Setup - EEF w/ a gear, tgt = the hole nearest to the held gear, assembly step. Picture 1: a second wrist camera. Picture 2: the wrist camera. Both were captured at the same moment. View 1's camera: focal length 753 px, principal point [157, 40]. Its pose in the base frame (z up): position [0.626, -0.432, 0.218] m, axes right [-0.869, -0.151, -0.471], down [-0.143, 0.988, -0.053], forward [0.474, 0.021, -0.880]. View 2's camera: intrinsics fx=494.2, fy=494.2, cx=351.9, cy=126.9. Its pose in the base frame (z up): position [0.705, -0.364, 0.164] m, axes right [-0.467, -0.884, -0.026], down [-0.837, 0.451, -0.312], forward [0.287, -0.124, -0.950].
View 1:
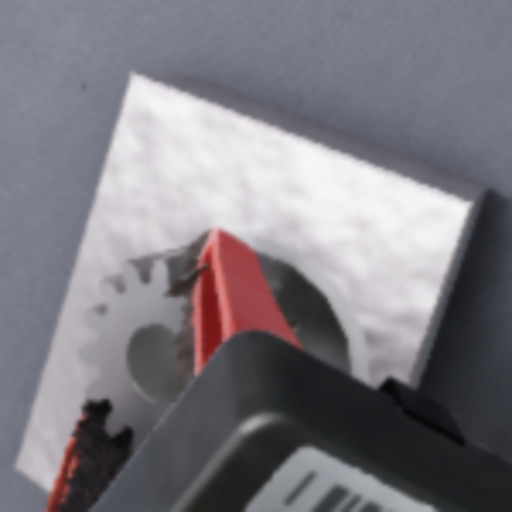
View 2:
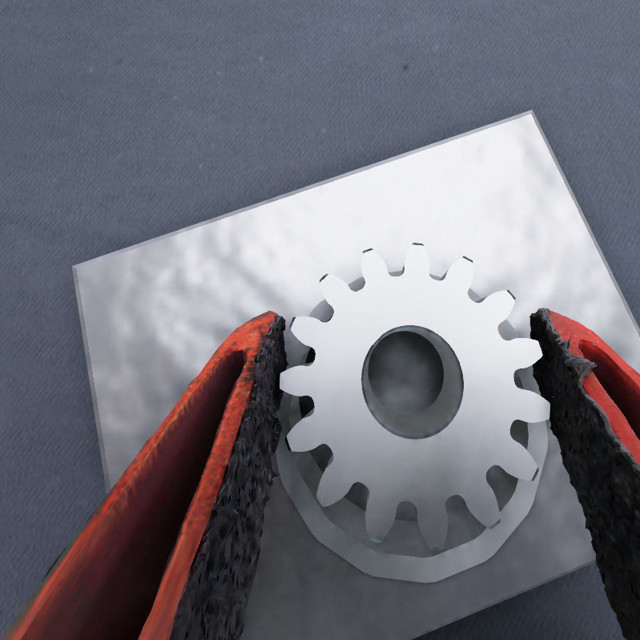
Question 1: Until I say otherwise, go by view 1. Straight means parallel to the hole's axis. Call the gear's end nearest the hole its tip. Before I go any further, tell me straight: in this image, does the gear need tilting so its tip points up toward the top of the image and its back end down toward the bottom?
Yes

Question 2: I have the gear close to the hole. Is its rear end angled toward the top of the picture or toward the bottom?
Top

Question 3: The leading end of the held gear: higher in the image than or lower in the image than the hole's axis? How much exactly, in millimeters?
higher, 4.5 mm

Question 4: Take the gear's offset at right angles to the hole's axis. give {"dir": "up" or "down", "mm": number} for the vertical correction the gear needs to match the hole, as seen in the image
{"dir": "down", "mm": 4.5}

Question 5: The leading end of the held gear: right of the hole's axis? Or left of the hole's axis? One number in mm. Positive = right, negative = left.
-6.6

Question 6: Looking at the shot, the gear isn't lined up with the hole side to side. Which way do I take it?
Right

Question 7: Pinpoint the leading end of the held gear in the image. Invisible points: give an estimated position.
[217, 334]

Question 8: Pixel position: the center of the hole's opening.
[248, 354]

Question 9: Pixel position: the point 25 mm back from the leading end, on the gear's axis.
[158, 363]

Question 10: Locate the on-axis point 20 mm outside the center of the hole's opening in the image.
[213, 384]

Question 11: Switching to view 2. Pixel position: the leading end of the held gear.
[405, 371]

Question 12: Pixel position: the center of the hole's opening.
[408, 412]

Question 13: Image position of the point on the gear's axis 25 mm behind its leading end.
[412, 379]

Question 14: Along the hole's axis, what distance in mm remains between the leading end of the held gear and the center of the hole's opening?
3.0 mm

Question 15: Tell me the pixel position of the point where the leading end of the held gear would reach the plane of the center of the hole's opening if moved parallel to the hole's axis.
[404, 369]

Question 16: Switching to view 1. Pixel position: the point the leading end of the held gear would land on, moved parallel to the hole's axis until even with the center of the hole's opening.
[222, 330]

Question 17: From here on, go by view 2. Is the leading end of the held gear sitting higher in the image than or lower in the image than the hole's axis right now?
higher

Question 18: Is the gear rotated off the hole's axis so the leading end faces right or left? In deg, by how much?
right, 2°

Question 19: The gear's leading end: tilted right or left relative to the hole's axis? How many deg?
right, 2°
